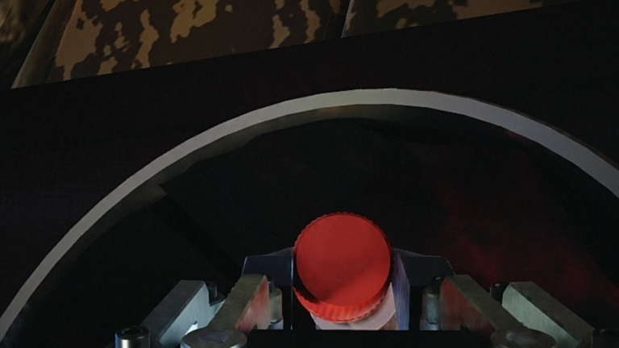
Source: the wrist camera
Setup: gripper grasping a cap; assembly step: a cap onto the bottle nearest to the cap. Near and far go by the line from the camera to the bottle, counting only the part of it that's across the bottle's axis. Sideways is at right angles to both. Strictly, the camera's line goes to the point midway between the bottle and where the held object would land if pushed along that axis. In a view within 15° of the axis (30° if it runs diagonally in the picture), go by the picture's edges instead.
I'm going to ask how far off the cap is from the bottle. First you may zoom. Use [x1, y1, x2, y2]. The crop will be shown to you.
[240, 168, 420, 348]
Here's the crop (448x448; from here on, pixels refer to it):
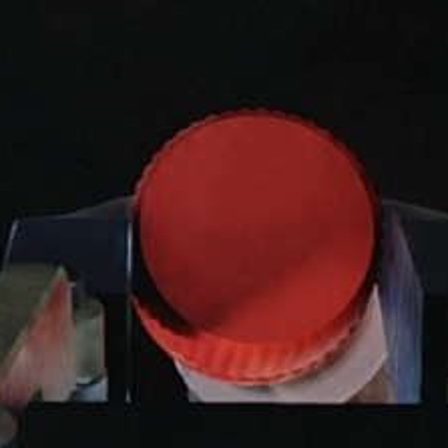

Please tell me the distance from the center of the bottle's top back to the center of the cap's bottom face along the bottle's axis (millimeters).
12.3

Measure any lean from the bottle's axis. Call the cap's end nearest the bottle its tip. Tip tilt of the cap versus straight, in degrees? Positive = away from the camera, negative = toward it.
+25°

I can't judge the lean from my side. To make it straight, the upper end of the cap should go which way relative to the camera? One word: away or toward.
away

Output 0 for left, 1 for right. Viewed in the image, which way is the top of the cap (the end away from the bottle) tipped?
1

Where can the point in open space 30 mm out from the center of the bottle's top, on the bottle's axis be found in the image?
(193, 197)

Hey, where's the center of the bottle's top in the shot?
(281, 301)

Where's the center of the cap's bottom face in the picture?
(248, 262)

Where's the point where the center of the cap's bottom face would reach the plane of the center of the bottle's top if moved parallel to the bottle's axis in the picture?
(282, 303)

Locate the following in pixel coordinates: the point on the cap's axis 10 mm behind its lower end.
(253, 243)
